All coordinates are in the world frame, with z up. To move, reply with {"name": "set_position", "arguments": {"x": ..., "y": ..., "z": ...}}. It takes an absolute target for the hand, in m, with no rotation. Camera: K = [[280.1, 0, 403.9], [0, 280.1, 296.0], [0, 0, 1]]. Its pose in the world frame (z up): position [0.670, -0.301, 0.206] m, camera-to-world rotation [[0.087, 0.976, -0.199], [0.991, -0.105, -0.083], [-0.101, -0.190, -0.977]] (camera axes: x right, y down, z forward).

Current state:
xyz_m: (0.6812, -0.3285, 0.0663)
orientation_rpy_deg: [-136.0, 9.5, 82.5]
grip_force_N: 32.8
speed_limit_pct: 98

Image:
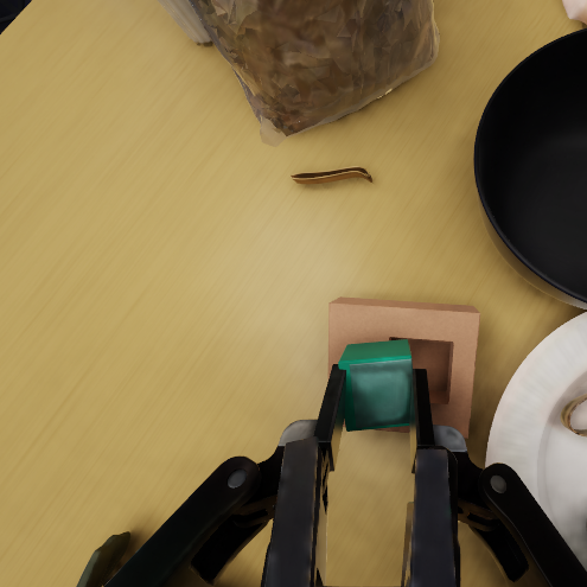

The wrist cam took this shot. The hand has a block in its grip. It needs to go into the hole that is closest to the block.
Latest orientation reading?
[-136.0, 9.5, 82.5]
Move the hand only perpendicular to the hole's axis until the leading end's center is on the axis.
{"name": "set_position", "arguments": {"x": 0.6858, "y": -0.3078, "z": 0.0646}}
